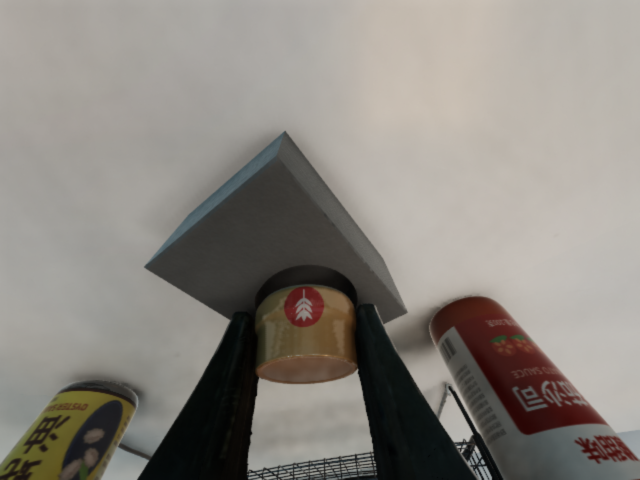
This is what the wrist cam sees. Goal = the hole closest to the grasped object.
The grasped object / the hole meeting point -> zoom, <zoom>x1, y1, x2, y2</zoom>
<zoom>240, 220, 420, 400</zoom>
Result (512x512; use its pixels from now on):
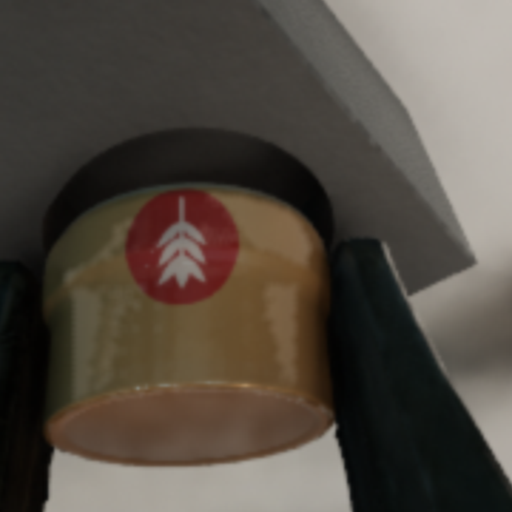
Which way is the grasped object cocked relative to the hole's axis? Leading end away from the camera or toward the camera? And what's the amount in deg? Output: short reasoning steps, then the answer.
Leading end at (188, 254)
20 mm back along its center line: (190, 420)
If it were straight, that would be at (191, 404)
The difference has a component of 20.5 px away from the camera
At about 4.78 px/mm, that's 20.5 / 4.78 = 4.3 mm
Its tail end leans asin(4.3 / 20) = 12° that way, so its leading end points toward the camera
So: Toward, 12°
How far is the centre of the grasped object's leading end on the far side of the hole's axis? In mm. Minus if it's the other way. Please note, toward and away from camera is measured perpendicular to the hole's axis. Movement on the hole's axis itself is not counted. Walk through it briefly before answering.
Leading end at (188, 254), hole at (191, 240)
Gap along the axis ≈ 3.8 mm
Pushed straight in, it lands at (188, 232)
Its miss has a component of 8.0 px toward the camera
Scale that way ≈ 4.88 px/mm
Offset = 8.0 / 4.88 = 1.6 mm
So: -1.6
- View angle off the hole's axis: 50°
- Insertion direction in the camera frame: [-0.06, -0.56, 0.83]
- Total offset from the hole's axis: 1.7 mm
